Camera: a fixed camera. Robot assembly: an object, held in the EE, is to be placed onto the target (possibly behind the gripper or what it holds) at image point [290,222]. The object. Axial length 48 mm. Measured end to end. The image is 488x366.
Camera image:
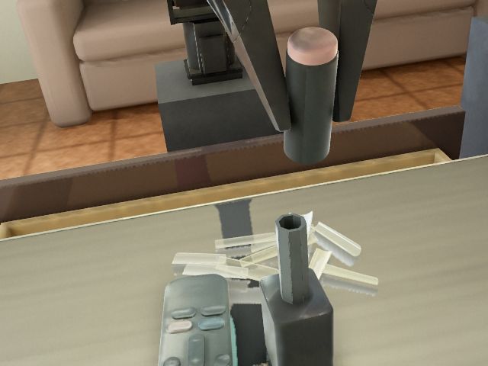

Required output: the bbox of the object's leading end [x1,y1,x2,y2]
[283, 131, 329, 164]
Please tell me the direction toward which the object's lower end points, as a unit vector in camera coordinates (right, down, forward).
[0.05, 0.65, 0.76]
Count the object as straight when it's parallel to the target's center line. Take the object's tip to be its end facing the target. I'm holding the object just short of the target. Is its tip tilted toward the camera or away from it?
Away from the camera.
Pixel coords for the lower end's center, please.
(306, 147)
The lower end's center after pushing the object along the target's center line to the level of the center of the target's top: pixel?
(308, 219)
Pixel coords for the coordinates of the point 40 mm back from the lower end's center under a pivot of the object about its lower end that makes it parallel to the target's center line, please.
(302, 41)
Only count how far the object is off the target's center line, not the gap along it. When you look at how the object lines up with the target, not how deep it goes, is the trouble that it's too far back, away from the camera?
Yes
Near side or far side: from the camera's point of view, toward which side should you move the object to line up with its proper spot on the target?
Near side
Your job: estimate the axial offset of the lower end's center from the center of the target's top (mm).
33 mm
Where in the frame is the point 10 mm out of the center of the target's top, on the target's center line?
(289, 201)
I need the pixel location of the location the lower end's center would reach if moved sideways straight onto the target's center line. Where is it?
(286, 150)
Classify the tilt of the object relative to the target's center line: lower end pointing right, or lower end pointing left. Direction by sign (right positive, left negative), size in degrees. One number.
-3
